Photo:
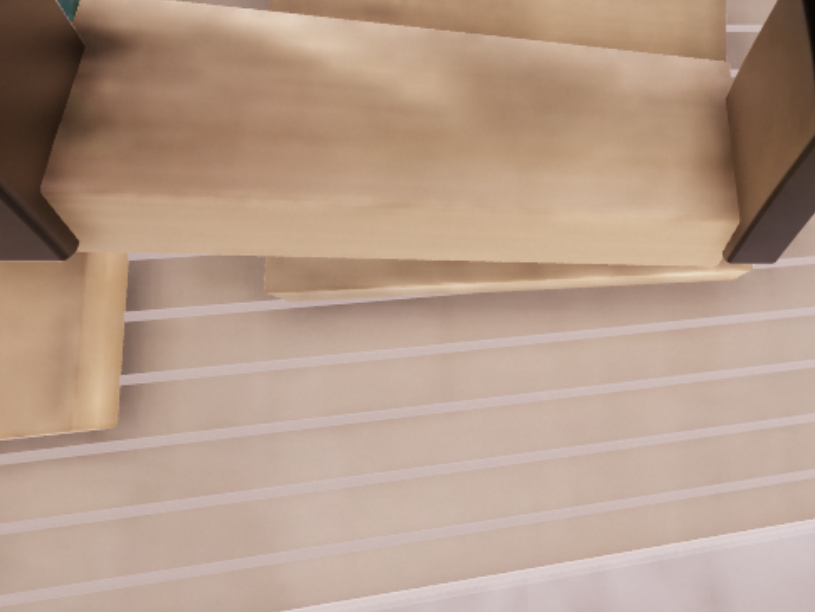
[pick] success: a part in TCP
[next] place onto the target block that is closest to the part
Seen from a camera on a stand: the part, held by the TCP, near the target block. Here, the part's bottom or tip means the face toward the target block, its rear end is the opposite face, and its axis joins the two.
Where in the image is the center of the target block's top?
x=525, y=205
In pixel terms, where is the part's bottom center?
x=435, y=173
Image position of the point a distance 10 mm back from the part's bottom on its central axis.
x=437, y=133
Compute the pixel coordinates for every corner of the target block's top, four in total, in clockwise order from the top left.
x=273, y=129, x=744, y=130, x=754, y=275, x=262, y=296
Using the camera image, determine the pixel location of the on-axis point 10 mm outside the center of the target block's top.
x=524, y=192
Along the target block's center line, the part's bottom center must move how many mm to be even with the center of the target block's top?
Can't tell exactly when looking along the axis: about 13 to 29 mm. A look from the side would help.
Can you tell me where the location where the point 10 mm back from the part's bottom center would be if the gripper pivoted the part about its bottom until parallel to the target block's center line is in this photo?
x=426, y=153
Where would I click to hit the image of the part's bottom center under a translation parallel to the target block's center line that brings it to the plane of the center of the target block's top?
x=452, y=210
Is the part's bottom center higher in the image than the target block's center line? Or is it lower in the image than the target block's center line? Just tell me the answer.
Lower
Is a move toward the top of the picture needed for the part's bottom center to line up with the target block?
Yes
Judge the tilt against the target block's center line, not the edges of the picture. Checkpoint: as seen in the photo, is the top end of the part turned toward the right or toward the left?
right
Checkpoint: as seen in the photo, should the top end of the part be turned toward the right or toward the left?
left
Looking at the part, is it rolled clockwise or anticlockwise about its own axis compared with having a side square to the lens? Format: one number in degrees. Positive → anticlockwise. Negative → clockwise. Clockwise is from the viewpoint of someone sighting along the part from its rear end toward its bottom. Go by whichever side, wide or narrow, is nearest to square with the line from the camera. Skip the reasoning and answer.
-1
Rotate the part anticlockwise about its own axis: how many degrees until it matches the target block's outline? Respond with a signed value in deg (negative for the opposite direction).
2
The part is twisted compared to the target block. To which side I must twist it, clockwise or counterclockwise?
Counterclockwise
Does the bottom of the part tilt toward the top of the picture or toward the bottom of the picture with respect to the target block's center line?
Down
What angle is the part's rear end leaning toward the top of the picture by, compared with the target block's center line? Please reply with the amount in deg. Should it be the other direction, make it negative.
16
